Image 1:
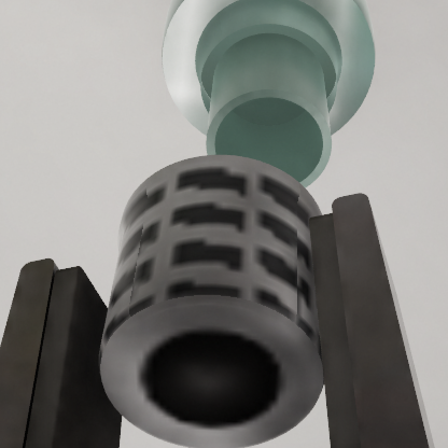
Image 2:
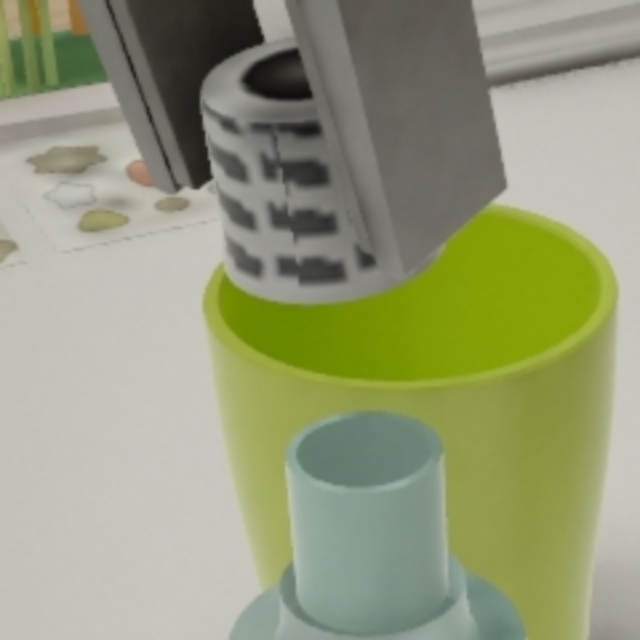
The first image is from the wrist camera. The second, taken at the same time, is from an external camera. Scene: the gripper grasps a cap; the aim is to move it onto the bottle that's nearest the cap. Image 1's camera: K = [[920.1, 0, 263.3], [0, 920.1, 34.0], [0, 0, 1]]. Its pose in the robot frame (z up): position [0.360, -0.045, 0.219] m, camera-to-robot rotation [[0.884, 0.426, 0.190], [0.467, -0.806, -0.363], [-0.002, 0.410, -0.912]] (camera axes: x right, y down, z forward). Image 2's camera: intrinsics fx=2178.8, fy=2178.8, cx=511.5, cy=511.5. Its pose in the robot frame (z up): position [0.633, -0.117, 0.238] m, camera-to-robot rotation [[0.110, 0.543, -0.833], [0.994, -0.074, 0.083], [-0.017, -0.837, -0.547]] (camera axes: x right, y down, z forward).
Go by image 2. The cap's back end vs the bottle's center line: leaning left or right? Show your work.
Leading end at (335, 248)
20 mm back along its center line: (310, 97)
If it were straight, that would be at (324, 94)
The difference has a component of 14.2 px left
At about 8.54 px/mm, that's 14.2 / 8.54 = 1.7 mm
Its back end leans asin(1.7 / 20) = 5° that way, so its leading end points right
So: Left
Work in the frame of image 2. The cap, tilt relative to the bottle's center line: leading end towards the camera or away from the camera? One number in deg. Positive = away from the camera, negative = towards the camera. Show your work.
If it were straight, the cap would be seen about 64° from end-on
It's seen about 62° from end-on
Its back end leans 64 - 62 = 2° towards the camera, so its leading end points away from the camera
So: +2
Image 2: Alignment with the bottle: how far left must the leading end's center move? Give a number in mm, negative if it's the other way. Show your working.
Leading end at (335, 248), bottle at (363, 450)
Gap along the axis ≈ 25.7 mm
Pushed straight on, it lands at (347, 427)
Its miss has a component of 15.3 px left
Scale that way ≈ 7.83 px/mm
Offset = 15.3 / 7.83 = 2.0 mm
So: -2.0
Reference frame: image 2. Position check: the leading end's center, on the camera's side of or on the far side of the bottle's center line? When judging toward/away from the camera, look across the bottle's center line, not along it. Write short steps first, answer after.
Image 2: leading end at (335, 248), bottle at (363, 450)
Image 1: leading end at (223, 238), bottle at (268, 145)
Let g be the gap along the axis, d the offset away from image 2's camera, and s the offset to the right in image 2
s ≈ -1.9 mm
In image 2 it looks 25.0 mm out along the axis: 0.85 g + 0.52 d = 25.0
In image 1 it looks -6.2 mm across the axis (right is positive): -0.87 d + 0.49 s = -6.2
Solving: g = 25.7 mm, d = 6.1 mm
So: Far side
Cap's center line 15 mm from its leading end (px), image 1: (216, 324)
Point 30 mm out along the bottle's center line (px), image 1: (269, 266)
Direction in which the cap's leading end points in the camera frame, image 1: [0.02, -0.49, 0.87]
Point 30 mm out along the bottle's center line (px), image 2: (350, 236)
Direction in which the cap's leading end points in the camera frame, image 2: [0.10, 0.81, 0.57]
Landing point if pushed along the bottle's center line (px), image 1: (230, 138)
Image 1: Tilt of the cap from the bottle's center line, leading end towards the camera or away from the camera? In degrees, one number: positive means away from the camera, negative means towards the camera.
-5
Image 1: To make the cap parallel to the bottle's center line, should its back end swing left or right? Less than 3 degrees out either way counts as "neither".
neither
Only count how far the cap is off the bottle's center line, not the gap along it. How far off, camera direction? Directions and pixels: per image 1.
1.0 mm too close to the camera.
